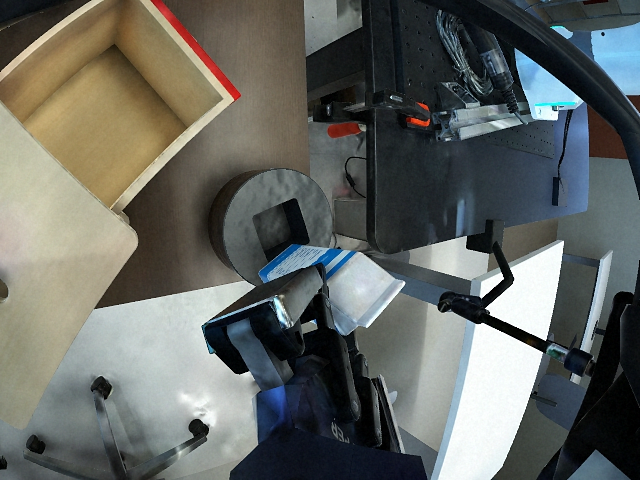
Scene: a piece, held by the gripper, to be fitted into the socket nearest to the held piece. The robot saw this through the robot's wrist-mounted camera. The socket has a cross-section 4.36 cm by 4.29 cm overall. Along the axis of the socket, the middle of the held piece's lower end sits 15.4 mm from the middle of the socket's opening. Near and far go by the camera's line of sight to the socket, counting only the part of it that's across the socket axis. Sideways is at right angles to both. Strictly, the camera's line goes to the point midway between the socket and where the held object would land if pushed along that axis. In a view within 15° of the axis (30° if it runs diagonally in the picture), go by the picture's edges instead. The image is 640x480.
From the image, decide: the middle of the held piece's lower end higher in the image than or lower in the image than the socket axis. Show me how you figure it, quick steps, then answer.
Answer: Leading end at [286, 276], socket at [282, 230]
Gap along the axis ≈ 15.4 mm
Pushed straight in, it lands at [278, 271]
Its miss has a component of 40.0 px toward the bottom of the picture
Scale that way ≈ 1.2 px/mm
Offset = 40.0 / 1.2 = 33.3 mm
=> lower

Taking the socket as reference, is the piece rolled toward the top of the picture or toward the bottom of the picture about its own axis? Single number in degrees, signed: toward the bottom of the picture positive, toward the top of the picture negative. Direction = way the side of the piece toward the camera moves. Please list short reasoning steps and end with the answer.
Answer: Across its leading end, its midline runs from [269, 291] to [303, 261]
Matched to the socket, that would run from [267, 288] to [305, 265]
So it's rolled about 10° toward the bottom of the picture
=> 10

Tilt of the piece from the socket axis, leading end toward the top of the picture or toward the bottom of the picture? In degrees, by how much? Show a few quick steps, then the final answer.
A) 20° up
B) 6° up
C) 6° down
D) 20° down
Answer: Leading end at [286, 276]
50 mm back along its center line: [325, 286]
If it were straight, that would be at [321, 294]
The difference has a component of 8.2 px toward the top of the picture
At about 1.47 px/mm, that's 8.2 / 1.47 = 5.6 mm
Its back end leans asin(5.6 / 50) = 6° that way, so its leading end points toward the bottom of the picture
=> C

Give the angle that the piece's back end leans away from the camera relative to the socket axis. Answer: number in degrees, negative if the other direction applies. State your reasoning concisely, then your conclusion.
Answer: If it were straight, the piece would be seen about 32° from end-on
It's seen about 32° from end-on
Its back end leans 32 - 32 = 0°
=> 0
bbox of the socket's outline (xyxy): [250, 196, 310, 264]
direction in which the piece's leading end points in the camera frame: [-0.60, -0.05, 0.80]
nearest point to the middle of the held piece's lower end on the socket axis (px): [291, 232]
